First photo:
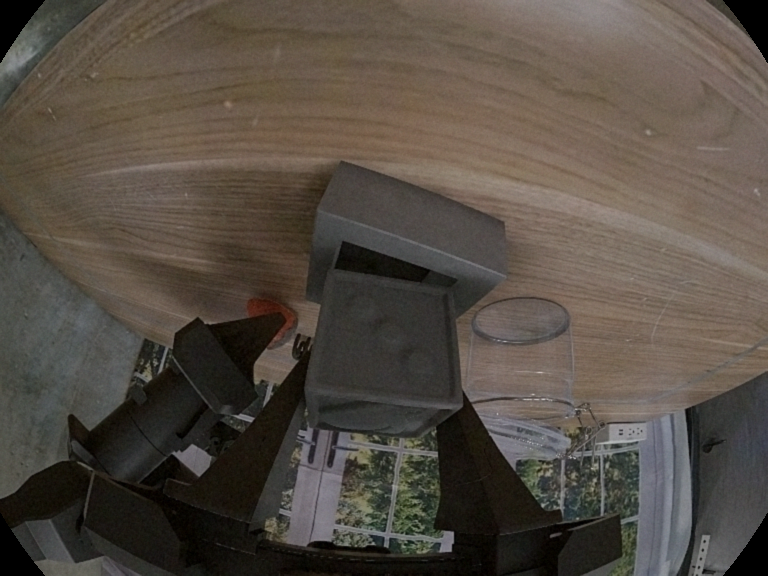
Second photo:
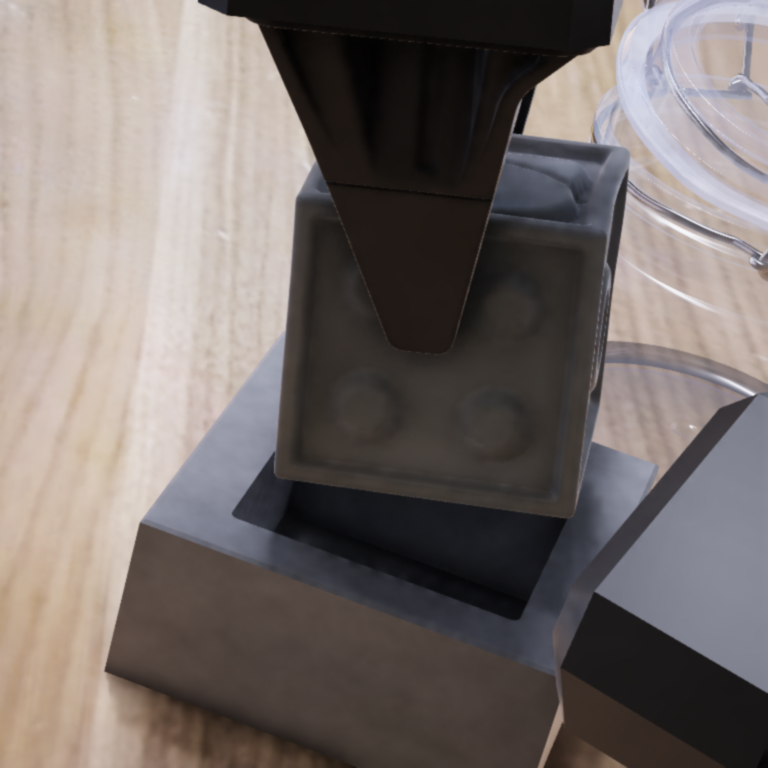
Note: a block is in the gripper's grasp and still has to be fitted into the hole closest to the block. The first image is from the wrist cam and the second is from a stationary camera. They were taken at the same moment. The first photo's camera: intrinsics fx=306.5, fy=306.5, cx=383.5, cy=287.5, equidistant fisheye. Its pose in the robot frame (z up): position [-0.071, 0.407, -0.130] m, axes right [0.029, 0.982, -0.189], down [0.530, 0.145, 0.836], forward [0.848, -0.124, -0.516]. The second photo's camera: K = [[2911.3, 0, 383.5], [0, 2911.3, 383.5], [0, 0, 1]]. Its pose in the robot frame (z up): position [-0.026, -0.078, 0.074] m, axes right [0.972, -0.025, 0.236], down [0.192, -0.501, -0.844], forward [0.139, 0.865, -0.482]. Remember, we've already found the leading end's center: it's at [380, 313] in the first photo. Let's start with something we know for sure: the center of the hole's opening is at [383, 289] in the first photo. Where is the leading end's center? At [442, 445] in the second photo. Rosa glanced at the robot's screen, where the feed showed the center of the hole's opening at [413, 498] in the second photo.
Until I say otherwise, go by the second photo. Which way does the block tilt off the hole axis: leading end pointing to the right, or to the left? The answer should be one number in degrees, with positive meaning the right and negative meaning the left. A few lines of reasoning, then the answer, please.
Leading end at [442, 445]
10 mm back along its center line: [447, 396]
If it were straight, that would be at [455, 400]
The difference has a component of 9.2 px to the left
At about 5.37 px/mm, that's 9.2 / 5.37 = 1.7 mm
Its tail end leans asin(1.7 / 10) = 10° that way, so its leading end points to the right
So: 10

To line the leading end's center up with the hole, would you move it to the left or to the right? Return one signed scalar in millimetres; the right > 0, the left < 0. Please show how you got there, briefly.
Leading end at [442, 445], hole at [413, 498]
Gap along the axis ≈ 12.1 mm
Pushed straight in, it lands at [426, 498]
Its miss has a component of 12.2 px to the right
Scale that way ≈ 5.27 px/mm
Offset = 12.2 / 5.27 = 2.3 mm
So: -2.3

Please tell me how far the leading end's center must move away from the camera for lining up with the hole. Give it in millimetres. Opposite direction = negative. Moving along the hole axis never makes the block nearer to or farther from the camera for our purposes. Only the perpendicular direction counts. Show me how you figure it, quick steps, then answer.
The second photo: leading end at [442, 445], hole at [413, 498]
The first photo: leading end at [380, 313], hole at [383, 289]
Let g be the gap along the axis, d the offset away from the second photo's camera, and s the offset to the right in the second photo
s ≈ 2.3 mm
In the second photo it looks 11.1 mm out along the axis: 0.86 g + 0.51 d = 11.1
In the first photo it looks 1.4 mm across the axis (right is positive): 1.0 d - 0.04 s = 1.4
Solving: g = 12.0 mm, d = 1.5 mm
So: -1.5

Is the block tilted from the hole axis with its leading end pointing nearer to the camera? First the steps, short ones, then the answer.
If it were straight, the block would be seen about 60° from end-on
It's seen about 68° from end-on
Its tail end leans 68 - 60 = 8° further from the camera, so its leading end points nearer to the camera
So: Yes

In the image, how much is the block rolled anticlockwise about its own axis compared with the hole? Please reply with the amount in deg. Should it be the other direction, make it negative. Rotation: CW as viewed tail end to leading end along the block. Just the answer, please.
6

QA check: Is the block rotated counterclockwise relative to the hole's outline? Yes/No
Yes

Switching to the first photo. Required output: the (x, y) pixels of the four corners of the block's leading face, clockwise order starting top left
[328, 266], [452, 286], [418, 346], [323, 333]

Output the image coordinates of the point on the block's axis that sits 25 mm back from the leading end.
[378, 358]

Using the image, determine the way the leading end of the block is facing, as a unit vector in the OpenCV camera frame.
[0.04, -0.76, 0.65]

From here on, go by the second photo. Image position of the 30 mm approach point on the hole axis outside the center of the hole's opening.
[452, 364]

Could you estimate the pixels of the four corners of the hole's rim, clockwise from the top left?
[319, 387], [584, 483], [518, 622], [229, 515]

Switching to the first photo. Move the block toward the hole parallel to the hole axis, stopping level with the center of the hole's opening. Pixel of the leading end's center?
[385, 292]
